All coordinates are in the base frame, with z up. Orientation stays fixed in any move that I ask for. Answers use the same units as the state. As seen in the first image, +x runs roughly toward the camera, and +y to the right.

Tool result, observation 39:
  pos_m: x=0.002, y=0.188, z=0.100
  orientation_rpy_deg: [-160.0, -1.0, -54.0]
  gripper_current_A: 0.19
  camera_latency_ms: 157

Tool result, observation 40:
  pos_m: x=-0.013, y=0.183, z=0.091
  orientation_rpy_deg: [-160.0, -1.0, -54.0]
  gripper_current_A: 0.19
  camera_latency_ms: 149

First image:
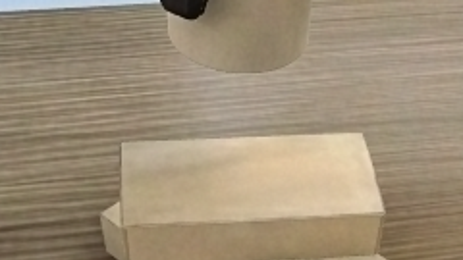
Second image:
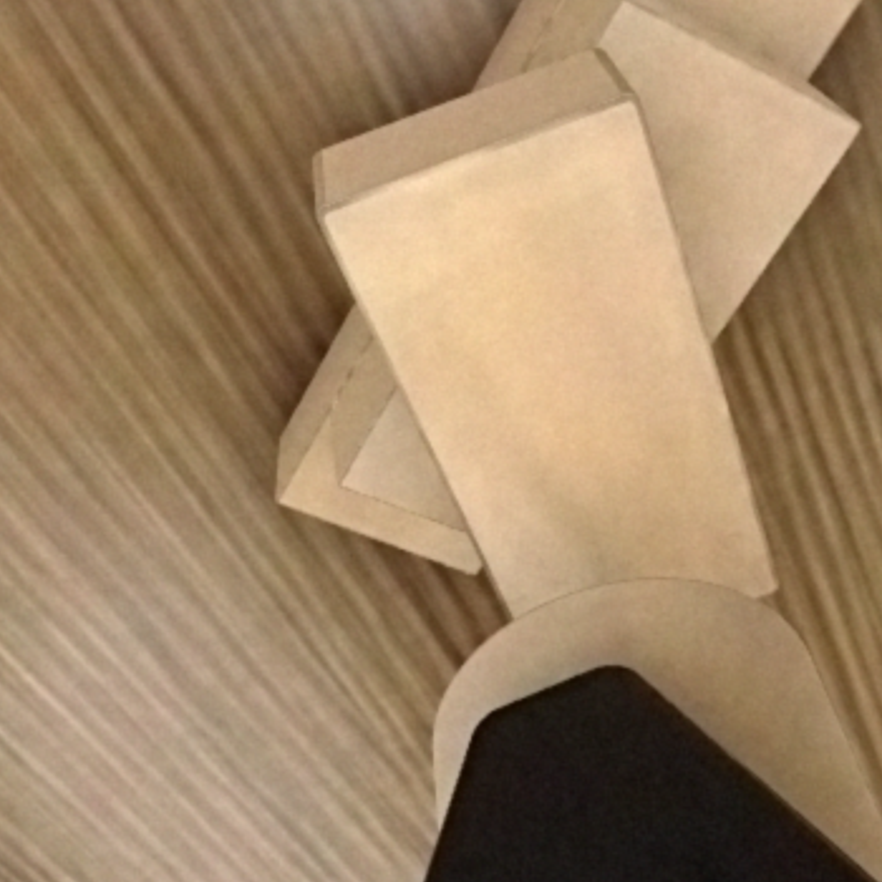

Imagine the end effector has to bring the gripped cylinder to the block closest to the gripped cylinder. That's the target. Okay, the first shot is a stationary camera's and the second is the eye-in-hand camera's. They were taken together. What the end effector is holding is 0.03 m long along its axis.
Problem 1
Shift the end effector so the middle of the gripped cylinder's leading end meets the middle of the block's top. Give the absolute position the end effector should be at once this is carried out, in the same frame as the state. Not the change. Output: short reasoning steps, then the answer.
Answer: Now at x=-0.013, y=0.183, z=0.091
Move by x=0.004, y=0.004, z=-0.036
x: -0.013 + 0.004 = -0.009
y: 0.183 + 0.004 = 0.187
z: 0.091 - 0.036 = 0.055
Final answer: x=-0.009, y=0.187, z=0.055

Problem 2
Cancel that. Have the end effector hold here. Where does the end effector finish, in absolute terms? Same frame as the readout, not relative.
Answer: x=-0.013, y=0.183, z=0.091

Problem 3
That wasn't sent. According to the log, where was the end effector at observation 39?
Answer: x=0.002, y=0.188, z=0.100

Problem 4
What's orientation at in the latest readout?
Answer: [-160.0, -1.0, -54.0]
